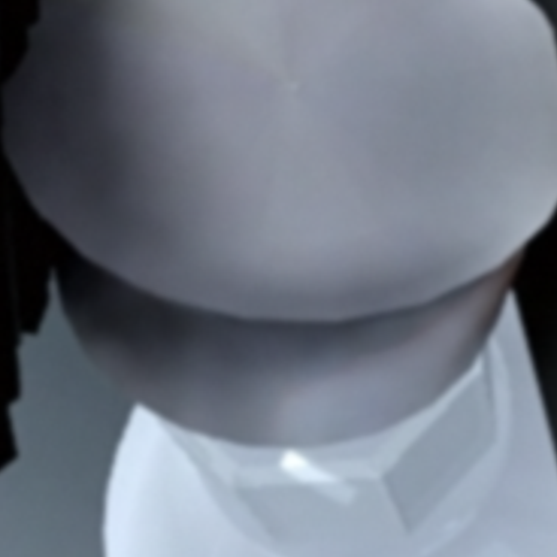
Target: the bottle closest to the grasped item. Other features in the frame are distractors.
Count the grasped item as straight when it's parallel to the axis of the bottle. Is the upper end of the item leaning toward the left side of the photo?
No
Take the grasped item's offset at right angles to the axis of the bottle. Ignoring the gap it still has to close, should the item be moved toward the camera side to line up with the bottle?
Yes
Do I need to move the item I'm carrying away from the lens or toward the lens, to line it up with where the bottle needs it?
I need to move it toward the lens.
